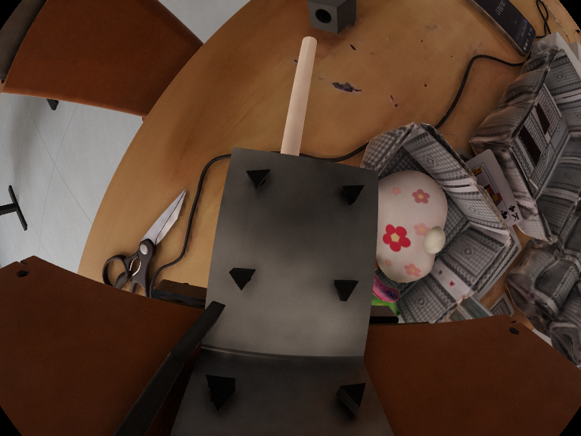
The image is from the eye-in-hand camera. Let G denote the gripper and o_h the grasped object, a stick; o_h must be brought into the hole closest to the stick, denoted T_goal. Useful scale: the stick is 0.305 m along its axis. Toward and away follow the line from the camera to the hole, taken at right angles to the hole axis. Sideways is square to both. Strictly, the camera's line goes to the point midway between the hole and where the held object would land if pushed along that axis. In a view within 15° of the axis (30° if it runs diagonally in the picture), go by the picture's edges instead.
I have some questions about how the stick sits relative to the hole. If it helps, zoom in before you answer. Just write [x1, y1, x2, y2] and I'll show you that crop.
[270, 0, 370, 100]
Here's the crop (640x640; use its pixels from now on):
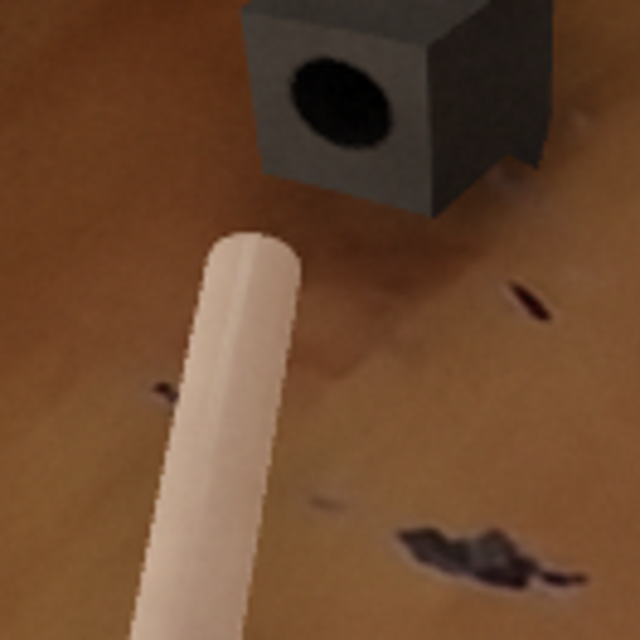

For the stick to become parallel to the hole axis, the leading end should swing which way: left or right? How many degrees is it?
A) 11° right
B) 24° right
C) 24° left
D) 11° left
B

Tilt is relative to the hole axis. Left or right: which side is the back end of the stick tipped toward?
Right

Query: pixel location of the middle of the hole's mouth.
(340, 104)

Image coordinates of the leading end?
(254, 264)

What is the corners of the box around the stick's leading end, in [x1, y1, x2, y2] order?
[208, 232, 300, 294]

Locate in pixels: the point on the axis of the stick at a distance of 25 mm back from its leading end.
(233, 410)

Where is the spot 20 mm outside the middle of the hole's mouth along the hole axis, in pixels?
(258, 169)

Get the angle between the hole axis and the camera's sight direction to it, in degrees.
42

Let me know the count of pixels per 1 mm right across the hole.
7.6

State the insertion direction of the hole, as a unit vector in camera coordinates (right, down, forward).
[0.56, -0.82, 0.10]

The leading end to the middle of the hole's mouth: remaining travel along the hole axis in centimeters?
3.35 cm

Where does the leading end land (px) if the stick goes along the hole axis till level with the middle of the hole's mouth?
(392, 145)

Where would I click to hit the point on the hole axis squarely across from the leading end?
(197, 219)
